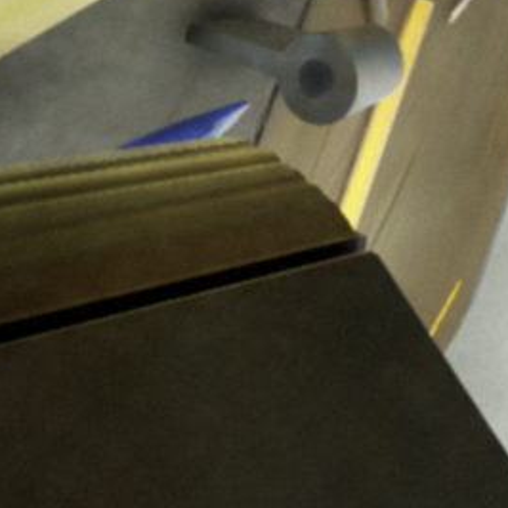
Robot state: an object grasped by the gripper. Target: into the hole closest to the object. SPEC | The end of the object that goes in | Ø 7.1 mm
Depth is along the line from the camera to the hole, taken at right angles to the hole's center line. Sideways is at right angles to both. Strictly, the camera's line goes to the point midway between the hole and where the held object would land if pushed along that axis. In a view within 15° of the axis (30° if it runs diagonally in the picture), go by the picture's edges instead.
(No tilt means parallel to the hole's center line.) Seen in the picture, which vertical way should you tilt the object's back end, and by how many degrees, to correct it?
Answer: Up, 8°
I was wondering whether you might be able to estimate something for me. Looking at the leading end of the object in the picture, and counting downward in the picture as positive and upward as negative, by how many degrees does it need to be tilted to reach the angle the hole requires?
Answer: +8°
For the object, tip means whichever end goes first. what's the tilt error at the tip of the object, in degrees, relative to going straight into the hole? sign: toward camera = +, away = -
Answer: +8°
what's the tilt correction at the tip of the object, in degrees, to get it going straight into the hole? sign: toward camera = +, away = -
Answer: -8°
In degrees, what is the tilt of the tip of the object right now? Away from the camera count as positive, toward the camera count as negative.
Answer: -8°
